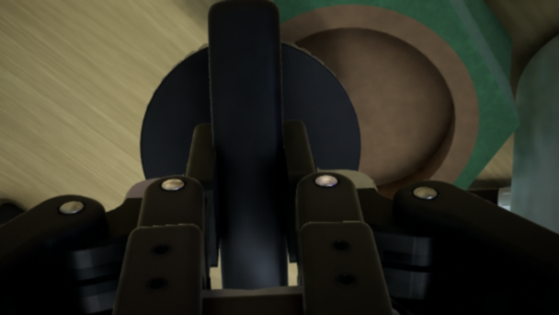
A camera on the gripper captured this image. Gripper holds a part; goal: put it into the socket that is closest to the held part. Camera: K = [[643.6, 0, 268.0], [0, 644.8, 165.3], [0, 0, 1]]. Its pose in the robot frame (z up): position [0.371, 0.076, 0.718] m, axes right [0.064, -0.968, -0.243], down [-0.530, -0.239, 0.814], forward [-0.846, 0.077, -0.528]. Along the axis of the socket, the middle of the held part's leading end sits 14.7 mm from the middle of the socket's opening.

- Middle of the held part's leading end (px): [250, 135]
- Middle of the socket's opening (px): [351, 123]
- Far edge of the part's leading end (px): [228, 227]
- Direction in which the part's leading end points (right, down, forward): [-0.03, -0.28, 0.96]
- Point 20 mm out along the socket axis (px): [345, 153]
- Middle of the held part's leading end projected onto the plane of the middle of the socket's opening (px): [259, 114]
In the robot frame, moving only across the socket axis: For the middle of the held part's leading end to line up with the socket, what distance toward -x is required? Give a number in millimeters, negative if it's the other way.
-5
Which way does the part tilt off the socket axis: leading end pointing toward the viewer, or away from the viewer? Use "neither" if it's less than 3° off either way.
Away
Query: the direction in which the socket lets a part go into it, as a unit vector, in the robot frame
[-0.40, 0.00, -0.92]
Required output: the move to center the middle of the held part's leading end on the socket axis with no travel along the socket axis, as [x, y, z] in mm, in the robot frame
[4.7, -32.1, -2.0]
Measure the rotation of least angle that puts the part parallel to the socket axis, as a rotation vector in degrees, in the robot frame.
[-9, -19, 4]
